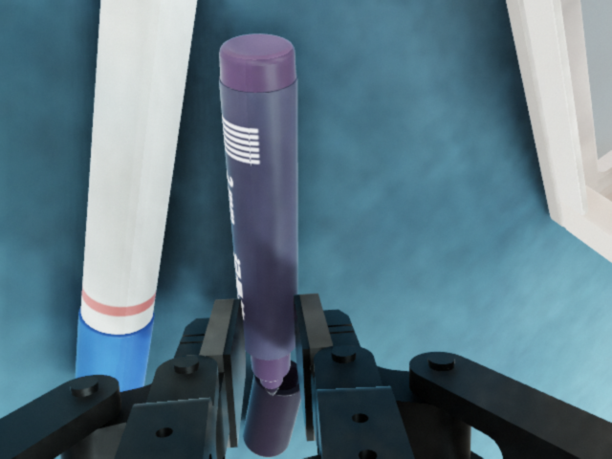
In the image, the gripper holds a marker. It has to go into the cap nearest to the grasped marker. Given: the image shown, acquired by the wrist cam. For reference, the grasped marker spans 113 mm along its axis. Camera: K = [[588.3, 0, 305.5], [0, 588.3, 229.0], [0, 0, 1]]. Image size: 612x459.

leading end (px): (272, 393)
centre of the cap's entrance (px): (280, 375)
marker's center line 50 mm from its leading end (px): (267, 276)
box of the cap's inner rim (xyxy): [261, 361, 299, 389]
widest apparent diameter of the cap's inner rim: 38 px
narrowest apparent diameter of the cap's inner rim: 27 px
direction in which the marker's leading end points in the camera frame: [-0.01, 0.80, 0.60]
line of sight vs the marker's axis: 37°

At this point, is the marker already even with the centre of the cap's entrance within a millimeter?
yes
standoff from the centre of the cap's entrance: 0.8 mm
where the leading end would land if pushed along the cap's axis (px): (271, 395)

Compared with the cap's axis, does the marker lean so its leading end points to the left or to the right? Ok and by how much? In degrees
right, 9°

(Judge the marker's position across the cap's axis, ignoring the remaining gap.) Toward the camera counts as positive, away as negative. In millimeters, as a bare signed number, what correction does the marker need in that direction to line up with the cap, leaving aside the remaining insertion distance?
-9.5

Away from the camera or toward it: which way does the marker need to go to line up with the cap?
away

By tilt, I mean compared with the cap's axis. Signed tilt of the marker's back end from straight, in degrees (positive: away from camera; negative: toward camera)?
-7°

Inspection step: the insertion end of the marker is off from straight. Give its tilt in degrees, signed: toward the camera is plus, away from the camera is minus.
-7°
